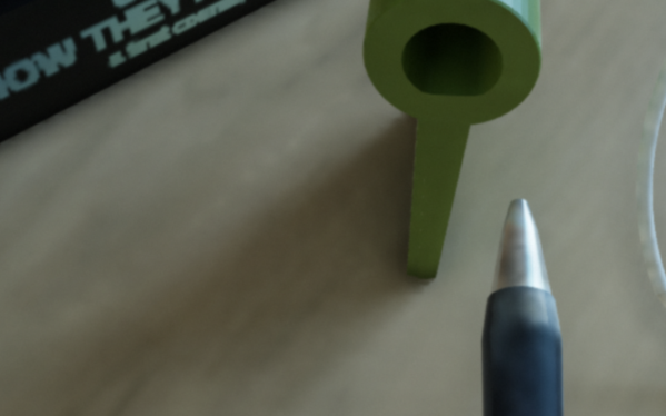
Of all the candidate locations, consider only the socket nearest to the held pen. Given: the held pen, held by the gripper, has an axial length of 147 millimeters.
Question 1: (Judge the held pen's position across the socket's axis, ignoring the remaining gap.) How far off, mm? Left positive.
-10.6 mm

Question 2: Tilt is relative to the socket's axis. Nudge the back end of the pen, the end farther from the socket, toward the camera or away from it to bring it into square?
Toward the camera

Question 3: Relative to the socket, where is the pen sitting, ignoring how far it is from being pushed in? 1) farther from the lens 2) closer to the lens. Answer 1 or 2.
1

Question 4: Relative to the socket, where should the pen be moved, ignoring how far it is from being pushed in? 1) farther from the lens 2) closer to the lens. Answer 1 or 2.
2
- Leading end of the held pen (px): (519, 203)
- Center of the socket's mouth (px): (452, 63)
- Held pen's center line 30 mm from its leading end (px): (518, 399)
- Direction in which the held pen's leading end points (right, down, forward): [-0.01, -0.85, 0.53]
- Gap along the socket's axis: 23.7 mm
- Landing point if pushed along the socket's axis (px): (518, 91)
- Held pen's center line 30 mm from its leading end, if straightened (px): (520, 386)
